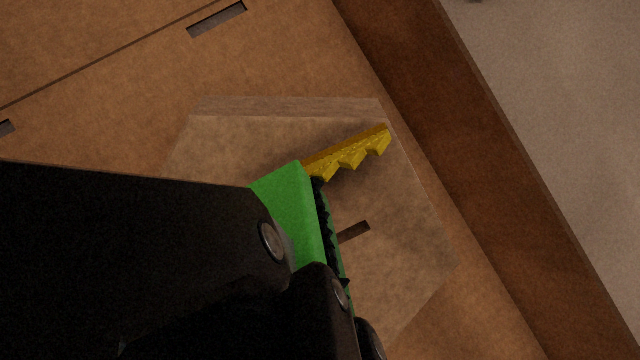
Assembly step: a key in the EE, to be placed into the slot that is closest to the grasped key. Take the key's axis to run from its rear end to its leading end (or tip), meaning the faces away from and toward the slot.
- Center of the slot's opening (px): [288, 262]
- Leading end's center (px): [295, 168]
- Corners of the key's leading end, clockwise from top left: [209, 202], [384, 121], [389, 130], [216, 210]
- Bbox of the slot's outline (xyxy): [211, 219, 371, 302]
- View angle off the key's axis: 33°
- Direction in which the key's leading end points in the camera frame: [-0.02, -0.57, 0.82]
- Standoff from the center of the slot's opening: 4.4 mm
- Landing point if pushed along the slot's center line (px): [296, 161]
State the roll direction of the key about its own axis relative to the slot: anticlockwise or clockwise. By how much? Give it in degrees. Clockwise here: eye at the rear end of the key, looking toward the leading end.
1° clockwise
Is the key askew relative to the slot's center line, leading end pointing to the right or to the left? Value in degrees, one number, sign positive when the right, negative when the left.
-1
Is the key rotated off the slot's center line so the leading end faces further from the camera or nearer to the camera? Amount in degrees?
10° nearer
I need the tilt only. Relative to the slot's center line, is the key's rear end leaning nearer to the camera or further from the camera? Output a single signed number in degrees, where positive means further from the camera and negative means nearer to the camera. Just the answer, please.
10
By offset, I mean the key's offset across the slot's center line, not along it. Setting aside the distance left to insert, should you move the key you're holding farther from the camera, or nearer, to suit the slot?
Farther
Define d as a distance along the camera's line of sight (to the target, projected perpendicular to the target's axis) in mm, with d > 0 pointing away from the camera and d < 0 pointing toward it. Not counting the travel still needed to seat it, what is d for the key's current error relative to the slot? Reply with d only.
-31.2
